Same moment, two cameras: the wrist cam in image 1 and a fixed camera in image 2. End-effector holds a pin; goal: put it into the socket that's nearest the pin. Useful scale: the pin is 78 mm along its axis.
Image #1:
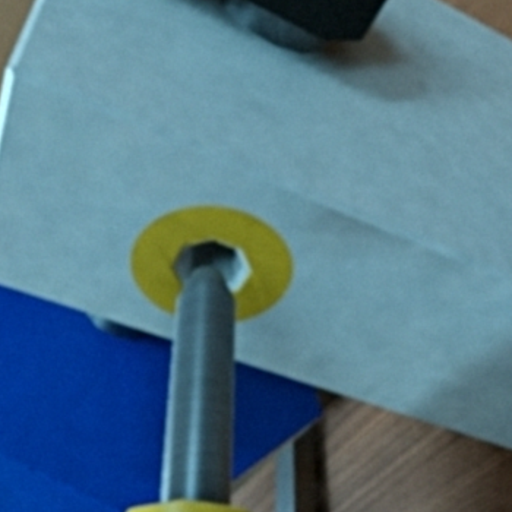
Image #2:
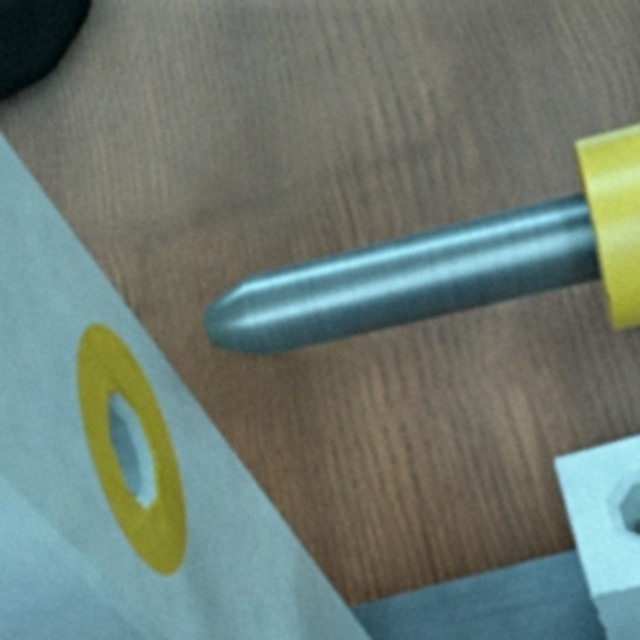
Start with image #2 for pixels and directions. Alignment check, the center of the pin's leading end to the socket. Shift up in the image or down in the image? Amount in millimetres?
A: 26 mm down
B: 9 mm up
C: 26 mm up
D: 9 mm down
D
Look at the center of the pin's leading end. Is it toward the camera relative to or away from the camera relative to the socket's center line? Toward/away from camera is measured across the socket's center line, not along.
Away
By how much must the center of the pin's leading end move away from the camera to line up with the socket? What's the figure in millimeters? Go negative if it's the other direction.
-2
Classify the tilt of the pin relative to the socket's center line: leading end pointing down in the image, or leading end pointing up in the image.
Up
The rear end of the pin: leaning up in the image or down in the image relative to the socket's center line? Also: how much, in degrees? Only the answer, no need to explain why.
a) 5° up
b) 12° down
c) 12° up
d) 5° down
d
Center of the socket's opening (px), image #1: (211, 270)
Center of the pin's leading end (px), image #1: (208, 274)
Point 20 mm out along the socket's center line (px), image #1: (203, 370)
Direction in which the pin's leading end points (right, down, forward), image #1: [0.04, -0.86, 0.51]
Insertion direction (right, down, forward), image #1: [0.06, -0.81, 0.58]
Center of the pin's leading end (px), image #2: (208, 328)
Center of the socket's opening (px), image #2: (134, 449)
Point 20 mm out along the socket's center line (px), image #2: (326, 388)
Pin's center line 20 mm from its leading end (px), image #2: (412, 279)
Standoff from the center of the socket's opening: 10 mm
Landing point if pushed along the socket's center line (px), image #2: (113, 360)
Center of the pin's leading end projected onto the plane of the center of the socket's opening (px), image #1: (212, 224)
